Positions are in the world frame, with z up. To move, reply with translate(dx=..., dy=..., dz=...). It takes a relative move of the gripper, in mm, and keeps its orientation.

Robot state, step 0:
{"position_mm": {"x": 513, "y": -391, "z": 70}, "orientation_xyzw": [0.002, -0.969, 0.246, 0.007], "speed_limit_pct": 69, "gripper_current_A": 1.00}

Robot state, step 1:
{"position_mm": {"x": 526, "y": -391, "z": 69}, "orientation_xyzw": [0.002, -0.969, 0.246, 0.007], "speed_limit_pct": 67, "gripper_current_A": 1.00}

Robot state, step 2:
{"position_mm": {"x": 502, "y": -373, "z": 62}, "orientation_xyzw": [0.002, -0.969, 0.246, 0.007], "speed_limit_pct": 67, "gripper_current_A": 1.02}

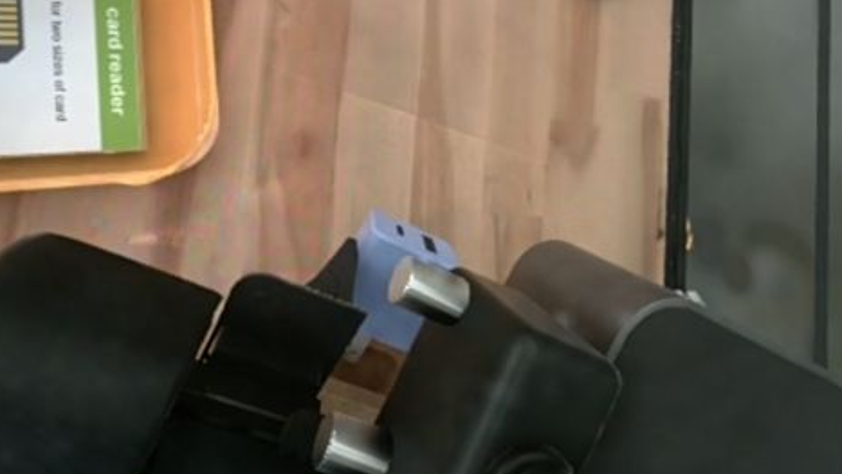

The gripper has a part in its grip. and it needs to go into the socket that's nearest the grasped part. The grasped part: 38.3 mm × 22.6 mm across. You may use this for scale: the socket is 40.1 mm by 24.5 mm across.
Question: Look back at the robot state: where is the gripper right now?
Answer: {"x": 502, "y": -373, "z": 62}

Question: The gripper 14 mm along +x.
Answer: translate(dx=14, dy=0, dz=0)
